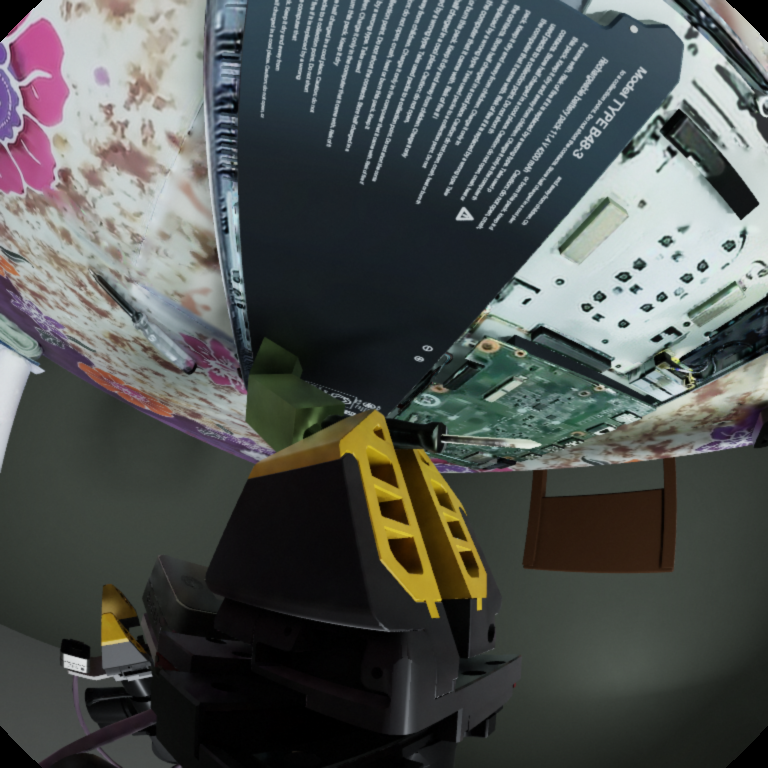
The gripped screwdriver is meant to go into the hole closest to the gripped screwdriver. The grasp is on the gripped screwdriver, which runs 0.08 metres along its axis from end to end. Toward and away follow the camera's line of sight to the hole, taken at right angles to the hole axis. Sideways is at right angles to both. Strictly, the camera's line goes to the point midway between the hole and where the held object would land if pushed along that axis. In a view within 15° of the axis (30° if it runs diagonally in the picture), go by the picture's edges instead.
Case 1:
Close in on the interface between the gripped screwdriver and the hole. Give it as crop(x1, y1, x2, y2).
crop(260, 360, 360, 460)
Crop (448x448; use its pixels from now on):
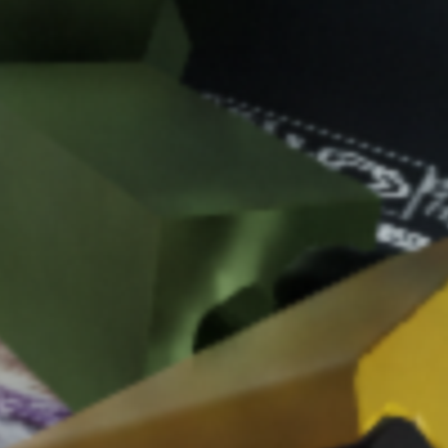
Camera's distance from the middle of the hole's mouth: 13.9 cm
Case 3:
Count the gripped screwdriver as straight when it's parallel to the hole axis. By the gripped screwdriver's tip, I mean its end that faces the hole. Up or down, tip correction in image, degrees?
Up 17°
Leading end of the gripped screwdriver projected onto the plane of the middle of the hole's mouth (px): [277, 286]
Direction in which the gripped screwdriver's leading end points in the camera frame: [-0.75, 0.02, 0.67]
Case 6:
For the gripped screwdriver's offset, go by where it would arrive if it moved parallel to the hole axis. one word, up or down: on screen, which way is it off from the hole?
up
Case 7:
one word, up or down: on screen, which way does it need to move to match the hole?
down
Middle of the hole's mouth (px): [244, 344]
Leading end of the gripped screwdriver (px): [302, 302]
